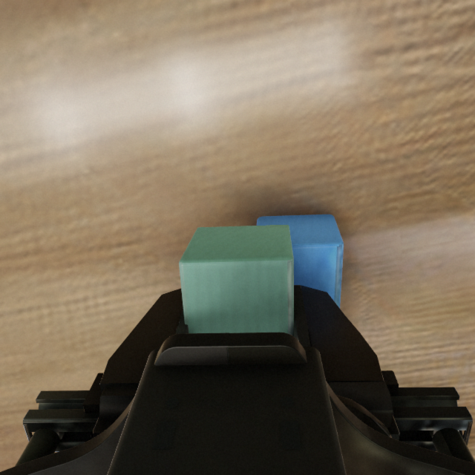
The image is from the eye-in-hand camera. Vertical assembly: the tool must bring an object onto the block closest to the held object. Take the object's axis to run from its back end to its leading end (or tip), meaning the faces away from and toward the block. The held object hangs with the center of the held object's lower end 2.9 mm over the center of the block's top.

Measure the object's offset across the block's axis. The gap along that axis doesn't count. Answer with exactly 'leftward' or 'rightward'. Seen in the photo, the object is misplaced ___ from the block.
leftward
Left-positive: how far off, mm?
18 mm
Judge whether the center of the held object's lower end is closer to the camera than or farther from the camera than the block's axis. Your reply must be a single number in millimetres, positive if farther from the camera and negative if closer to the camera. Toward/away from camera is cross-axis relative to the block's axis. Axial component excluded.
-8
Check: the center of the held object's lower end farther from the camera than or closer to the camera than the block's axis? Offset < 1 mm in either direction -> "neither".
Closer
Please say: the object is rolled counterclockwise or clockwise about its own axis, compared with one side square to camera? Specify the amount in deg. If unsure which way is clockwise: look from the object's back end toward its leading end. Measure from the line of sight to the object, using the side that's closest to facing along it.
Counterclockwise, 5°
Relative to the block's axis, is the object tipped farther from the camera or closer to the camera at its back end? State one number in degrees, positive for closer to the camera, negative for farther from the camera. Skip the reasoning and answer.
4
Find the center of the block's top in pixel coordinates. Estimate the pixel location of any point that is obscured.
[298, 321]
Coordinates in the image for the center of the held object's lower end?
[246, 309]
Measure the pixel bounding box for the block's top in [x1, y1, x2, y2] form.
[254, 243, 344, 386]
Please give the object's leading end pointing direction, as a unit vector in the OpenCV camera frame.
[0.04, -0.32, 0.95]
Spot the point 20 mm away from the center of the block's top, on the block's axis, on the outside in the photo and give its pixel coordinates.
[303, 357]
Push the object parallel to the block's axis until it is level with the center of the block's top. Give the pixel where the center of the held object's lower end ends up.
[246, 305]
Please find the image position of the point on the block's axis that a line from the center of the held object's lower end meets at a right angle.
[298, 325]
